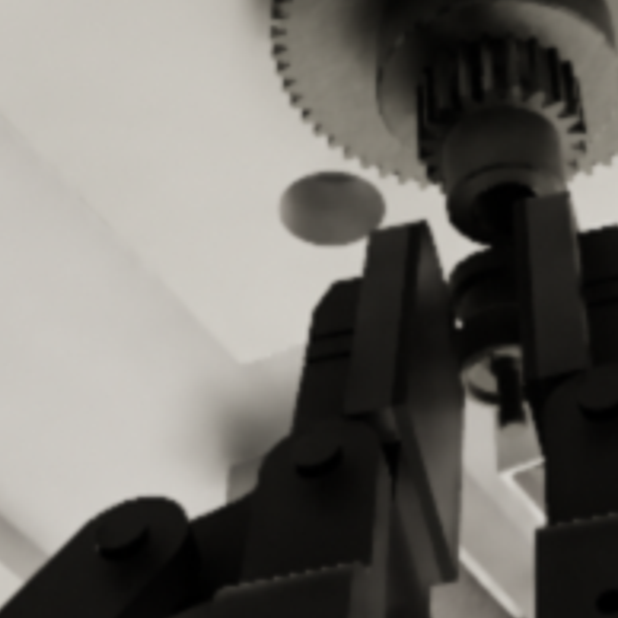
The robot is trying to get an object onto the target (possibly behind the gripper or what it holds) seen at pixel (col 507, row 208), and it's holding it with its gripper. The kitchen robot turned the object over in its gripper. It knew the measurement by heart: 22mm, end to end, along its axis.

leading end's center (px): (500, 280)
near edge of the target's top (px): (504, 165)
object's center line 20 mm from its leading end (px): (512, 418)
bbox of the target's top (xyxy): [446, 165, 568, 250]
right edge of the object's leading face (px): (554, 275)
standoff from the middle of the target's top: 0.0027 m
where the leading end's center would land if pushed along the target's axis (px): (499, 263)

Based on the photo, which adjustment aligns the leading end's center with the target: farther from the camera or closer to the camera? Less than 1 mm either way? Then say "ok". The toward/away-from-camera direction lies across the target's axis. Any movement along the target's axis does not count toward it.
closer

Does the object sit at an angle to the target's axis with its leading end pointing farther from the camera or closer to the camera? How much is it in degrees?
closer, 2 degrees

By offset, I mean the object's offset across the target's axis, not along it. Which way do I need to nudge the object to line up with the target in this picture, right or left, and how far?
Right, 1.7 mm

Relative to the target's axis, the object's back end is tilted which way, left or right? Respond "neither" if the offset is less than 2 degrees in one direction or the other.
neither
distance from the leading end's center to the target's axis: 0.0100 m
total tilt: 2 degrees
